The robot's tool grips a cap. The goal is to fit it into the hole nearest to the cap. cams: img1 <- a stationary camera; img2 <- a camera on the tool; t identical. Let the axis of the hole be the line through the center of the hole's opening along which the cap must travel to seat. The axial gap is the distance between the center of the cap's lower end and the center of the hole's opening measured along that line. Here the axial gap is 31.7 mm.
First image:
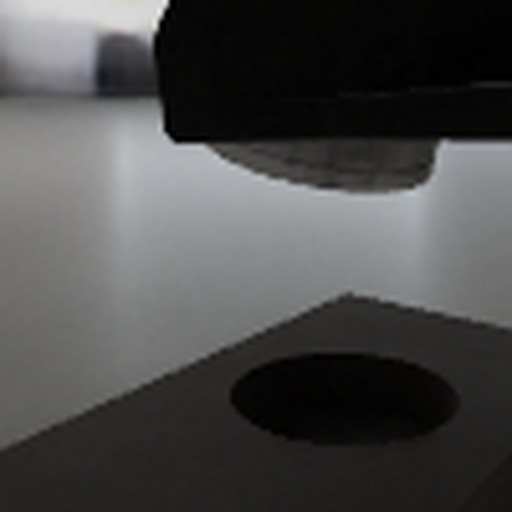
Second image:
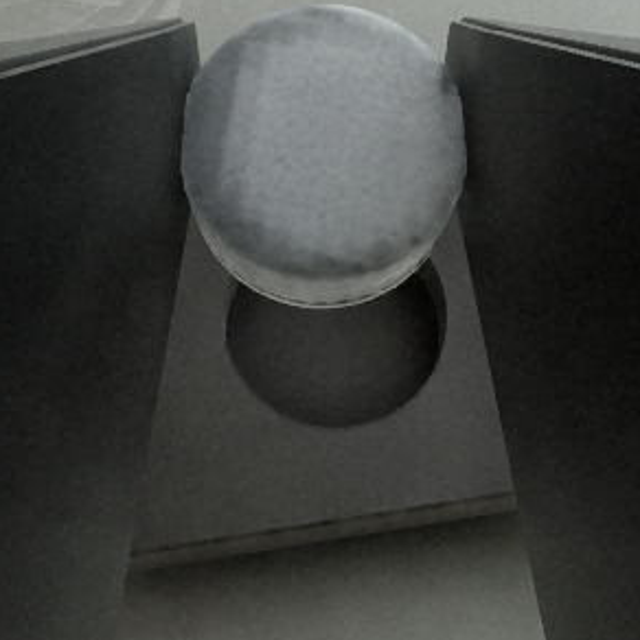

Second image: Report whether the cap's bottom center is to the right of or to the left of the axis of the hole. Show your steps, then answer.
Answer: Bottom at (323, 172), hole at (335, 308)
Gap along the axis ≈ 31.7 mm
Pushed straight in, it lands at (316, 280)
Its miss has a component of 21.1 px to the left
Scale that way ≈ 7.5 px/mm
Offset = 21.1 / 7.5 = 2.8 mm
Answer: left

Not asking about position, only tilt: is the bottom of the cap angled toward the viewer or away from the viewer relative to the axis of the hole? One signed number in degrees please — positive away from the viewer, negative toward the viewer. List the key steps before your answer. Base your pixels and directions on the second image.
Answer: Bottom at (323, 172)
10 mm back along its center line: (324, 144)
If it were straight, that would be at (325, 126)
The difference has a component of 16.5 px toward the viewer
At about 8.87 px/mm, that's 16.5 / 8.87 = 1.9 mm
Its upper end leans asin(1.9 / 10) = 11° that way, so its bottom points away from the viewer
Answer: 11

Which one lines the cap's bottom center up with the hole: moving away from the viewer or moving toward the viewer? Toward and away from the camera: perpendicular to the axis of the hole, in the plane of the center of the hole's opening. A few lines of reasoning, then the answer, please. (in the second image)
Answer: The second image: bottom at (323, 172), hole at (335, 308)
The first image: bottom at (318, 150), hole at (345, 393)
Let g be the gap along the axis, d the offset away from the second image's camera, and s the offset to the right in the second image
s ≈ -2.8 mm
In the second image it looks 13.8 mm out along the axis: 0.33 g + 0.94 d + 0.03 s = 13.8
In the first image it looks 29.3 mm out along the axis: 0.92 g + 0.27 d + 0.29 s = 29.3
Solving: g = 31.7 mm, d = 3.7 mm
Answer: toward
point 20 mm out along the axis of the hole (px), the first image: (352, 246)
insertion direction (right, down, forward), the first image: [-0.06, 0.96, 0.26]
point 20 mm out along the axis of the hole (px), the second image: (341, 249)
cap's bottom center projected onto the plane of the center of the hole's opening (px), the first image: (310, 391)

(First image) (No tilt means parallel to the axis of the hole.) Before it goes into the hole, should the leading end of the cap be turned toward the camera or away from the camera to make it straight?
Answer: toward

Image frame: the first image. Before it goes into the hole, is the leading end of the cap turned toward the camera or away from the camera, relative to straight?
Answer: away
